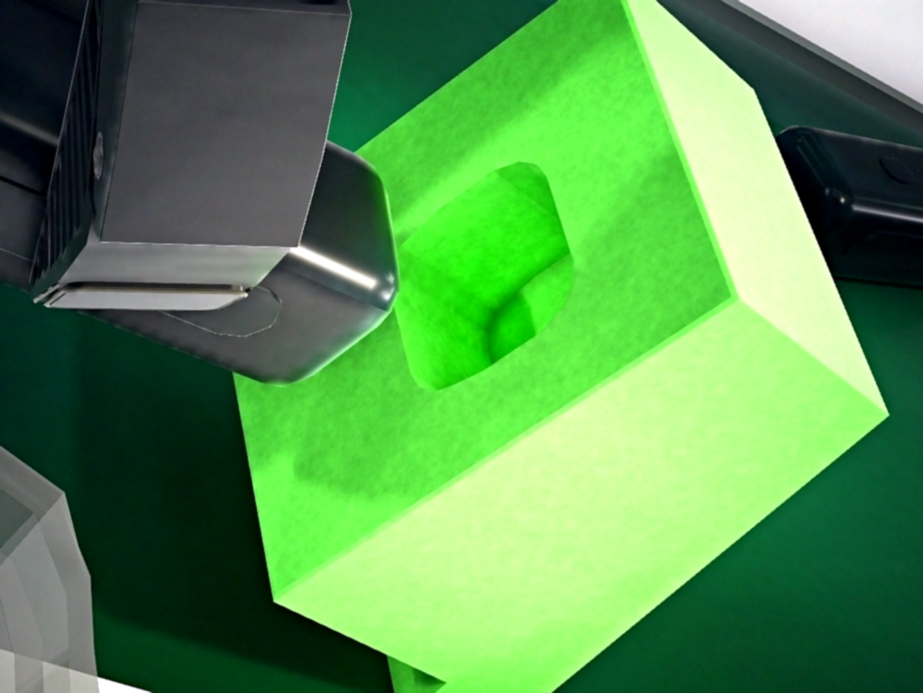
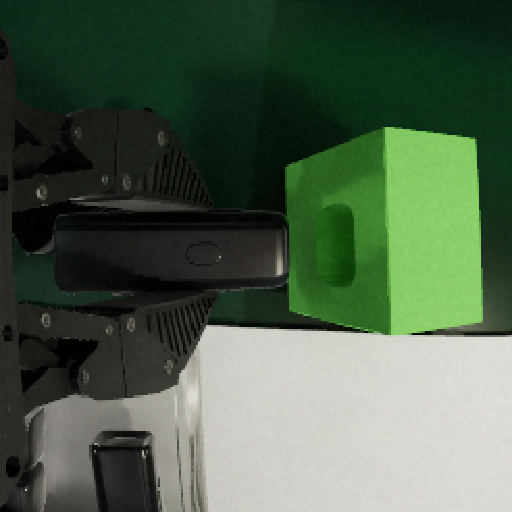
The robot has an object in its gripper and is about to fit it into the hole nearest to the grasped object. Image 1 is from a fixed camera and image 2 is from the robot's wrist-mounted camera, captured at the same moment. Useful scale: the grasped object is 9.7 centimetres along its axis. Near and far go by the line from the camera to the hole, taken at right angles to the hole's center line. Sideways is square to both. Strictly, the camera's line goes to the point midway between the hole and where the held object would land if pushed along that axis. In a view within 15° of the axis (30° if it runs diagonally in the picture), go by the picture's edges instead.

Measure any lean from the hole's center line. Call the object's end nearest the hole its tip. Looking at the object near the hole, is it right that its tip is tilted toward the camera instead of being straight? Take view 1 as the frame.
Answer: Yes

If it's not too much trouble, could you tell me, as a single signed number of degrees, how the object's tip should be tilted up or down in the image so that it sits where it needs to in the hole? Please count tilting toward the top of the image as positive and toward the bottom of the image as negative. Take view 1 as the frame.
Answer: -7.6°

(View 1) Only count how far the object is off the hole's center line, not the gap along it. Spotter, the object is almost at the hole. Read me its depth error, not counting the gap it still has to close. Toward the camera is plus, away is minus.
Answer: -7.7 mm

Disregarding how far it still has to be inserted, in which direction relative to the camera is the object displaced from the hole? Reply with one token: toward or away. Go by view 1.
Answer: away

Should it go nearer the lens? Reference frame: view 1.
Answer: Yes

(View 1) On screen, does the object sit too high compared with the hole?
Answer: No
